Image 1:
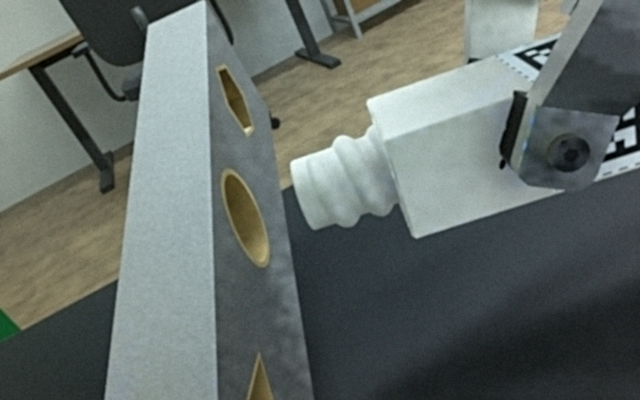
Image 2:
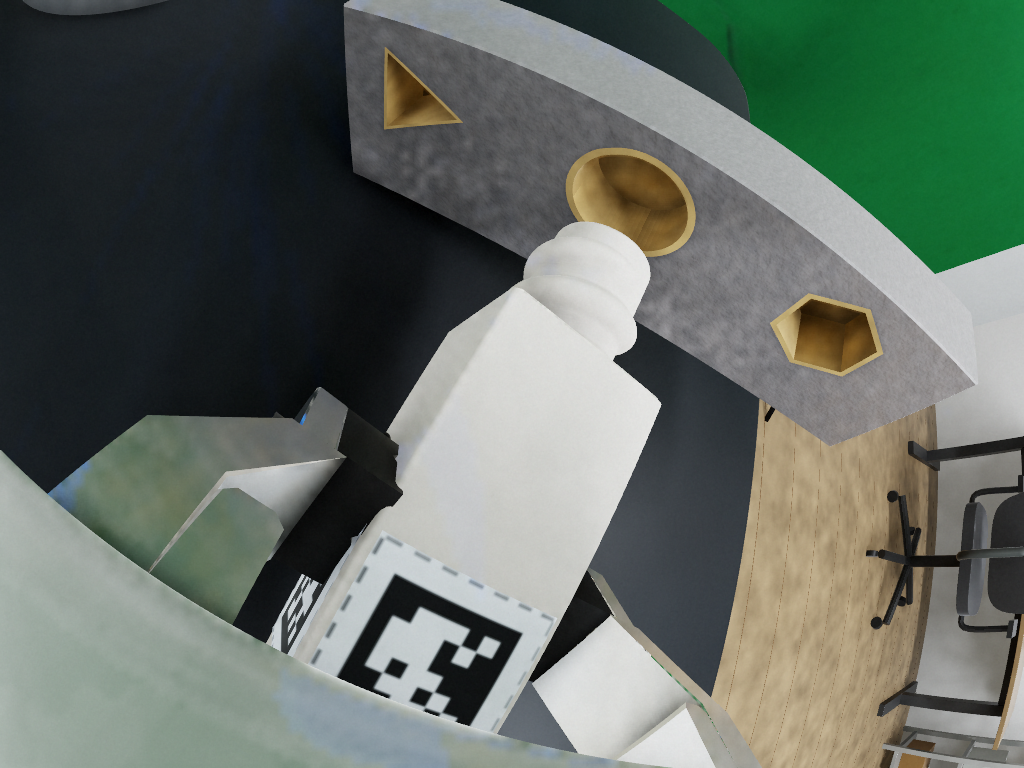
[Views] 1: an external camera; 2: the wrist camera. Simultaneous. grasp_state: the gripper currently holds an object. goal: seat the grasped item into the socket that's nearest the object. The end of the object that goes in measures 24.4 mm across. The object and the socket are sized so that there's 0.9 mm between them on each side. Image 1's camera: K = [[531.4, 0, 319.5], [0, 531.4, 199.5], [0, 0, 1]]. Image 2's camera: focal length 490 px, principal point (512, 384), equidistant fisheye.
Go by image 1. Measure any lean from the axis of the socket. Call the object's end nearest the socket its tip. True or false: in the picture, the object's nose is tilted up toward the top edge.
True
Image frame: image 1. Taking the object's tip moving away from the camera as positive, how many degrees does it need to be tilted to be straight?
3°
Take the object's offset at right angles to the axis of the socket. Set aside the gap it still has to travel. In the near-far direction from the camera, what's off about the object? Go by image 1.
It's too far from the camera.
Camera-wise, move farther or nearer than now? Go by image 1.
Nearer
